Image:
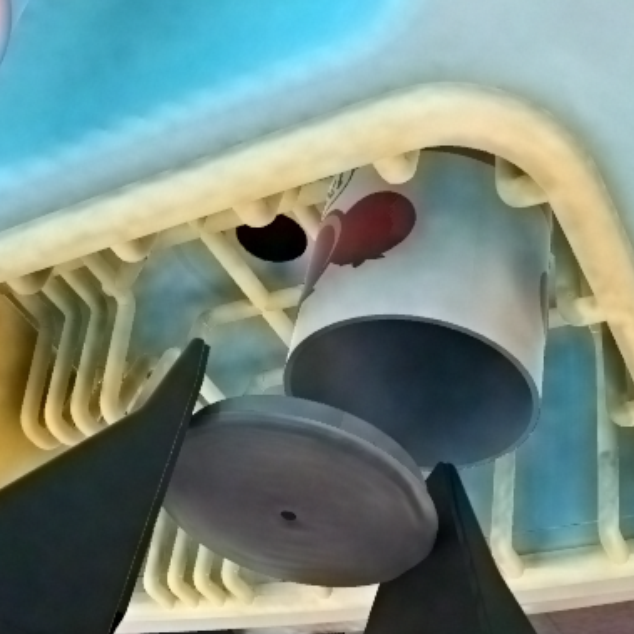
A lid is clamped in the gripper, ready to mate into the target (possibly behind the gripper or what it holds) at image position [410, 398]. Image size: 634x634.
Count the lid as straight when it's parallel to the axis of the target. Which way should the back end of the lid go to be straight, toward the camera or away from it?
Away from the camera, by 2°.

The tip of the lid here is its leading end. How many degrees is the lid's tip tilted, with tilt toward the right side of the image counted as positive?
3°

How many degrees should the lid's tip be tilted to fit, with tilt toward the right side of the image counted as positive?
-3°

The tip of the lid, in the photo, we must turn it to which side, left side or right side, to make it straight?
left

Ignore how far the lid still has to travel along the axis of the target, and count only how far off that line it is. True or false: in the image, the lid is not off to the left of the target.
False

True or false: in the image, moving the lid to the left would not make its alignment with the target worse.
False

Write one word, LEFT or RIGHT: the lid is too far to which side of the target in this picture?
LEFT
